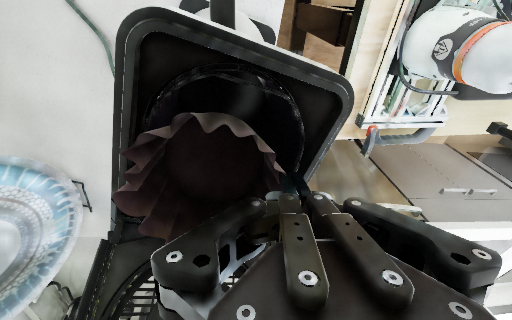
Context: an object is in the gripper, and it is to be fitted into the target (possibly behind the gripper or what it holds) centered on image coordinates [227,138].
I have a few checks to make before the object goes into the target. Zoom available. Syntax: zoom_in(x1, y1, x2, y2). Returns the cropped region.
zoom_in(70, 0, 370, 300)
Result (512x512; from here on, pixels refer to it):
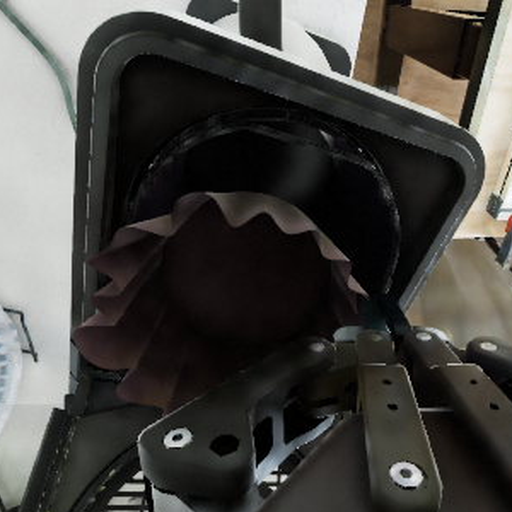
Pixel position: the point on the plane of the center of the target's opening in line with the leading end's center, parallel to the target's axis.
(248, 262)
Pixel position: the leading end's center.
(248, 274)
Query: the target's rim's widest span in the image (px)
255 px
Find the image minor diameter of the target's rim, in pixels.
219 px
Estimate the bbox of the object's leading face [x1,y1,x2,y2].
[160, 191, 331, 345]
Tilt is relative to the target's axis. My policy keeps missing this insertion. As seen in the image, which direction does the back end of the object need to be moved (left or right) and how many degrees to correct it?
Right, 2 degrees
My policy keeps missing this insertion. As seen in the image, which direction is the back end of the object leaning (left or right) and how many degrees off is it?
Left, 2 degrees
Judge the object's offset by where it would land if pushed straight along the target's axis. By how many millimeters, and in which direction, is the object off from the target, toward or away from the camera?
17.0 mm away from the camera
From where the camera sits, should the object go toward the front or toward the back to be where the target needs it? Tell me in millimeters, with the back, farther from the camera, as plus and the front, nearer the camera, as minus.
-17.0 mm
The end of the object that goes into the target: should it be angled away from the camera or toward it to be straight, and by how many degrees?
Toward the camera, 13°
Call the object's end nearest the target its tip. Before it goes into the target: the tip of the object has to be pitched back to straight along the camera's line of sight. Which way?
Toward the lens
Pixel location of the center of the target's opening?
(269, 236)
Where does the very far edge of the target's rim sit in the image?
(271, 326)
